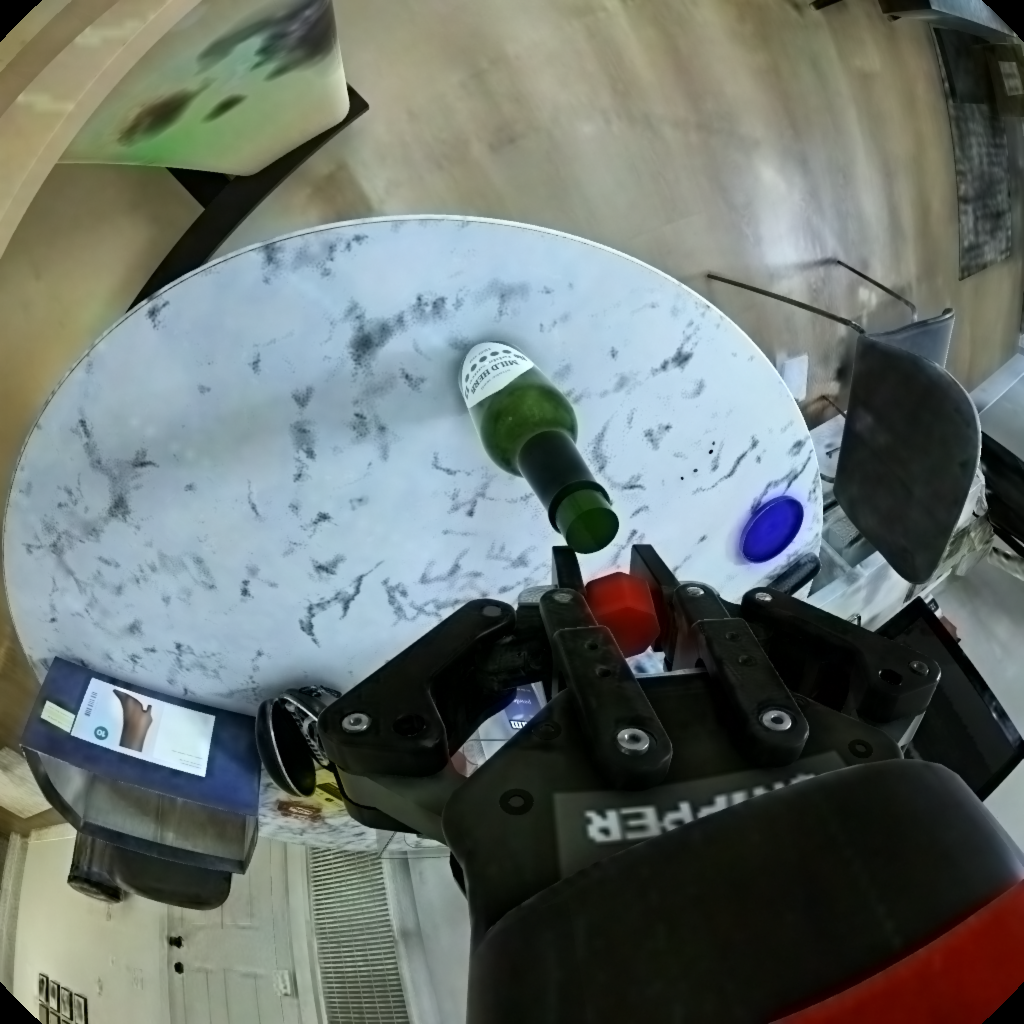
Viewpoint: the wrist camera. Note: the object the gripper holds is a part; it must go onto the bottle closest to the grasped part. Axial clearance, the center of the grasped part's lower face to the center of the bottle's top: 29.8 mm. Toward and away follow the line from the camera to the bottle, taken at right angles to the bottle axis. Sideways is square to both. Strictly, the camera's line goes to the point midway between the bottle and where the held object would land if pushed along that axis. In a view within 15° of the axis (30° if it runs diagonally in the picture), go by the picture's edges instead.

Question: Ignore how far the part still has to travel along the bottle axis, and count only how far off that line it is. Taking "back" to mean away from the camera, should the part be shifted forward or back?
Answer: forward
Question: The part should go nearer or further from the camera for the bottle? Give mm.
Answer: Nearer, 2.3 mm.
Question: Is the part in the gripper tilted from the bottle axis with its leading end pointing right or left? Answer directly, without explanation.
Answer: right
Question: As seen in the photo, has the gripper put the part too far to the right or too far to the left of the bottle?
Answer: It has put it too far to the left.
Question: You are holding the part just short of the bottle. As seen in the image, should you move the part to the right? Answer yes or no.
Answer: Yes
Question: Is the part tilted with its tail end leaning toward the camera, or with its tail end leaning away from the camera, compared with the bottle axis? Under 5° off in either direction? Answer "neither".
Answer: toward
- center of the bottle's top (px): (592, 531)
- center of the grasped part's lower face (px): (613, 602)
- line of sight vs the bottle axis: 44°
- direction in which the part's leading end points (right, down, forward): [0.00, -0.53, 0.85]
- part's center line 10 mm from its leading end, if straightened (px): (626, 625)
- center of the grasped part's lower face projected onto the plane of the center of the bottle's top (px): (581, 543)
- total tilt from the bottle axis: 14°
